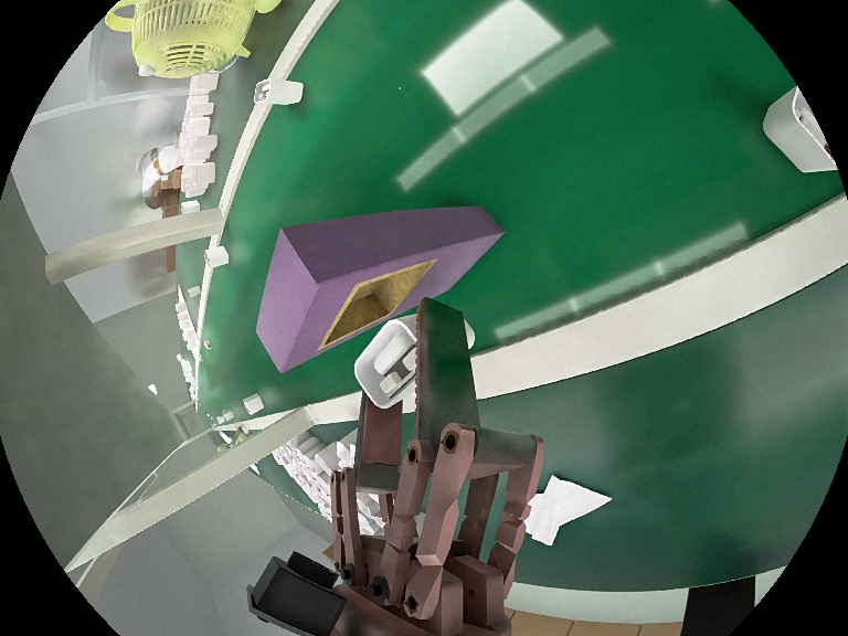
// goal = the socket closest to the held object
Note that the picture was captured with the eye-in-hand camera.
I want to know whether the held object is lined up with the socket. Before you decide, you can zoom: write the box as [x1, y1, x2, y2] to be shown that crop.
[230, 220, 460, 450]
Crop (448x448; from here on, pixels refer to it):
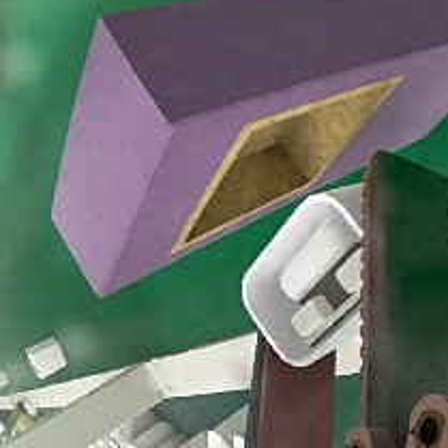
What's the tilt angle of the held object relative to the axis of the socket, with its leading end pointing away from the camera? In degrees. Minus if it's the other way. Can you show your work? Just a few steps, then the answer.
If it were straight, the held object would be seen about 81° from end-on
It's seen about 75° from end-on
Its tail end leans 81 - 75 = 6° towards the camera, so its leading end points away from the camera
So: +6
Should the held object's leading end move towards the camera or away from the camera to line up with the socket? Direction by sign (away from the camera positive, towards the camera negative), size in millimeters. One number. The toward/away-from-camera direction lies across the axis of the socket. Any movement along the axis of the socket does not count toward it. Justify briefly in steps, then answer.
Leading end at (332, 219), socket at (287, 162)
Gap along the axis ≈ 17.7 mm
Pushed straight in, it lands at (292, 167)
Its miss has a component of 6.8 px away from the camera
Scale that way ≈ 1.01 px/mm
Offset = 6.8 / 1.01 = 6.7 mm
So: -6.7
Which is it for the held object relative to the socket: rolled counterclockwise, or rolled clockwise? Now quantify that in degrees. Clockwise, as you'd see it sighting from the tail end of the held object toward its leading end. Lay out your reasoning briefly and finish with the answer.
Across its leading end, its midline runs from (297, 259) to (372, 174)
Matched to the socket, that would run from (304, 256) to (365, 176)
So it's rolled about 9° clockwise
So: clockwise, 9°
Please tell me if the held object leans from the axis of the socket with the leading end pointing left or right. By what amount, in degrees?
0°
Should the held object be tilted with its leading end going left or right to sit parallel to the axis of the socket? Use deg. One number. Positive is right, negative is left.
0
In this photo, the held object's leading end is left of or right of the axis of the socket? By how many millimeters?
right, 0.4 mm
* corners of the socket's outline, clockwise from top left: (251, 130), (394, 82), (309, 183), (182, 244)
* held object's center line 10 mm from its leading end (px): (355, 249)
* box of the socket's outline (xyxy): [182, 82, 394, 244]
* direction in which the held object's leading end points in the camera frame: [-0.60, -0.75, 0.26]
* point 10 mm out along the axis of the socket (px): (310, 193)
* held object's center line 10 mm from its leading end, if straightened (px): (355, 250)
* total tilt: 7°
